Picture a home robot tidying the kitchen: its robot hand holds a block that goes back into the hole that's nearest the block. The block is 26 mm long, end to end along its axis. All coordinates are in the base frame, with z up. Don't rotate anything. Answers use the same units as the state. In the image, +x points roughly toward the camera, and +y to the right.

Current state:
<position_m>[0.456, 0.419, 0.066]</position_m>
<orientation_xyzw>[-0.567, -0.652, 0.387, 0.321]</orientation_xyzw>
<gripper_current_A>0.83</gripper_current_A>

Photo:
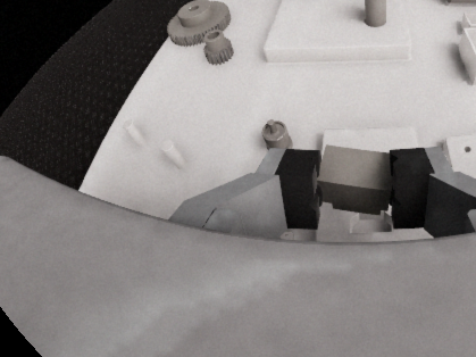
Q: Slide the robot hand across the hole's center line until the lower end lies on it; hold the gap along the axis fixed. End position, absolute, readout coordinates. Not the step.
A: [0.452, 0.423, 0.066]
